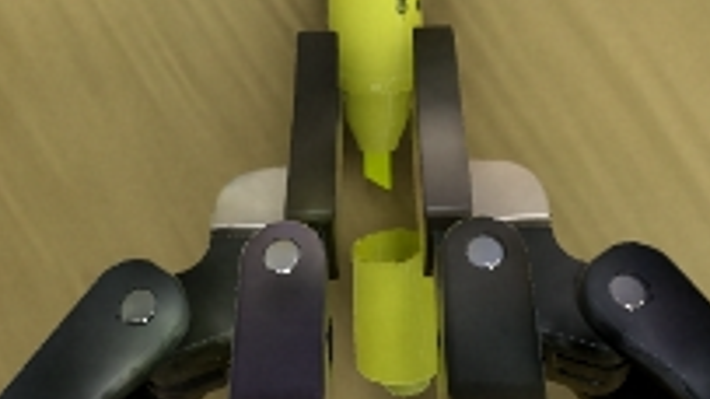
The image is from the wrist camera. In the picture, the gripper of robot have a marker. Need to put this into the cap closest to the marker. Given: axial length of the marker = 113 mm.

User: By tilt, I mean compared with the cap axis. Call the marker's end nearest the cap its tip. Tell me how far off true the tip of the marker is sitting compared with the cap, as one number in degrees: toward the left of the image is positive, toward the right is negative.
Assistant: 6°
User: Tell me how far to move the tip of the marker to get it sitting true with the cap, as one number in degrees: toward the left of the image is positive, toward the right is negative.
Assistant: -6°
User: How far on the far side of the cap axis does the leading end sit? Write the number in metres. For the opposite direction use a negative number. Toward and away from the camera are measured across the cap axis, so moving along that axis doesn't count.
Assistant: -0.002
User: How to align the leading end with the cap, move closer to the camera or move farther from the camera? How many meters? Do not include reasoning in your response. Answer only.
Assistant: 0.002 m farther
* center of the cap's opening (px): [390, 246]
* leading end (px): [383, 187]
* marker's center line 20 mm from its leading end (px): [381, 82]
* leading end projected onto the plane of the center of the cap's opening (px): [391, 250]
